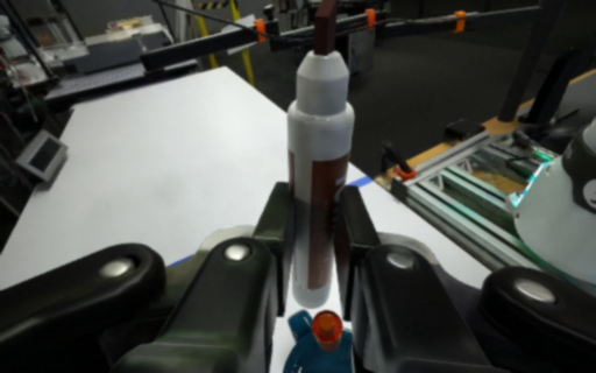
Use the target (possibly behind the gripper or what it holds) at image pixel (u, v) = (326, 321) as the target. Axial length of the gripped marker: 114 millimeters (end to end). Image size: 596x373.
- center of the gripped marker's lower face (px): [310, 290]
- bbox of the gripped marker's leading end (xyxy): [292, 273, 329, 309]
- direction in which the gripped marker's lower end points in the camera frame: [0.00, 0.76, 0.65]
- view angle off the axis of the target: 22°
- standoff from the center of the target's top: 41.4 mm
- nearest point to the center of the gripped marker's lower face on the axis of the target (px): [321, 285]
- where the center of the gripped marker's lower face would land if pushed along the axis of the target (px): [317, 326]

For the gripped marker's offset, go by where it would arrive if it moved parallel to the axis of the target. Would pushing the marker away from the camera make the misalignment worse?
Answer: No

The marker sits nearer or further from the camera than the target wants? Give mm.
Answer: Nearer, 1.5 mm.

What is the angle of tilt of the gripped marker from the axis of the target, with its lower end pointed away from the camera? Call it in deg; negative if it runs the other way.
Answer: 1

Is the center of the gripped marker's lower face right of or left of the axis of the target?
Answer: left

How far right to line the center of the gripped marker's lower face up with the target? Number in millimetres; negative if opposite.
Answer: 5.3

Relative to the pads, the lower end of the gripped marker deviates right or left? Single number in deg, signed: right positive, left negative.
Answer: 0

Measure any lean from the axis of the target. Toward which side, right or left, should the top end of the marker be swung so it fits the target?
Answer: left

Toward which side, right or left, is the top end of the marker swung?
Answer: right
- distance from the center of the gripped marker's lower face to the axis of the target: 5.5 mm
